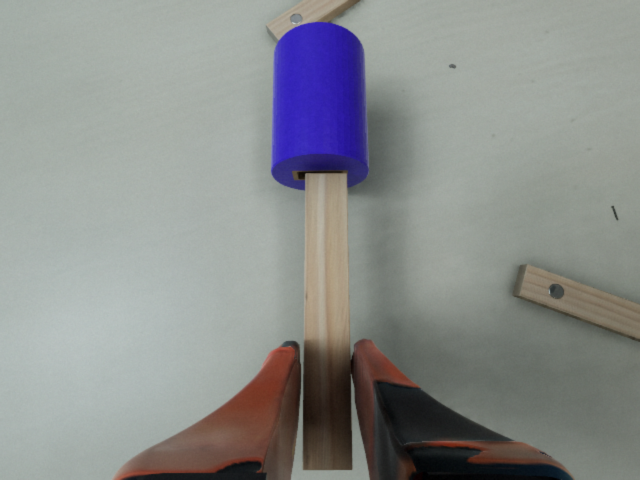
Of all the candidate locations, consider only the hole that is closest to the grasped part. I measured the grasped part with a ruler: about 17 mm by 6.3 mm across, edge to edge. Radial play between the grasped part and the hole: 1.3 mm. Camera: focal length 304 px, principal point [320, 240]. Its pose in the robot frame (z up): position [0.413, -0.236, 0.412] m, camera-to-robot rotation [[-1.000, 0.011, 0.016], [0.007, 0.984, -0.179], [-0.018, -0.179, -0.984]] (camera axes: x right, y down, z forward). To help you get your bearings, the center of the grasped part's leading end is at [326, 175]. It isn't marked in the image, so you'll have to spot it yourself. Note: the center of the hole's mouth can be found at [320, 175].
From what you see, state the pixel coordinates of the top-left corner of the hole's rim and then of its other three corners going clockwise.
[296, 171], [343, 171], [341, 178], [298, 179]

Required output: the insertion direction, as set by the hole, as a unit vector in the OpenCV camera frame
[-0.01, -0.98, 0.18]

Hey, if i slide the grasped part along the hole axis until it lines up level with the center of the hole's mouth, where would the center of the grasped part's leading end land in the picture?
[326, 169]

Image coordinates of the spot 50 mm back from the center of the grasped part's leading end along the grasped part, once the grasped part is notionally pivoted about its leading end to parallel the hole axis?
[327, 298]

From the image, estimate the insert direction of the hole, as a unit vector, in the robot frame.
[0.00, -1.00, 0.00]

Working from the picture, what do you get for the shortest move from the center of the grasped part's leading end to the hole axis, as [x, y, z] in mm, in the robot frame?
[2.6, 0.0, -6.3]

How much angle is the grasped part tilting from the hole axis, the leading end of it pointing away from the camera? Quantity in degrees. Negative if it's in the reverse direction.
0.8

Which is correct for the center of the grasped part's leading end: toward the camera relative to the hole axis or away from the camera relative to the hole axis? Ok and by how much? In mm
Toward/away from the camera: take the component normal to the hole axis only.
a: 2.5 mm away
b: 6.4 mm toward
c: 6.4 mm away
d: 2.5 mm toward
b

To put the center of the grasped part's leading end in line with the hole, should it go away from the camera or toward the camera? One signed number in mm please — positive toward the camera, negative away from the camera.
-6.4

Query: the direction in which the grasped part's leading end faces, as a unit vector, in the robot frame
[-0.01, -1.00, -0.01]

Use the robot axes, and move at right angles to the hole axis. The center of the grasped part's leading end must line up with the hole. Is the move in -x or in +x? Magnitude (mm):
+x, 2.6 mm
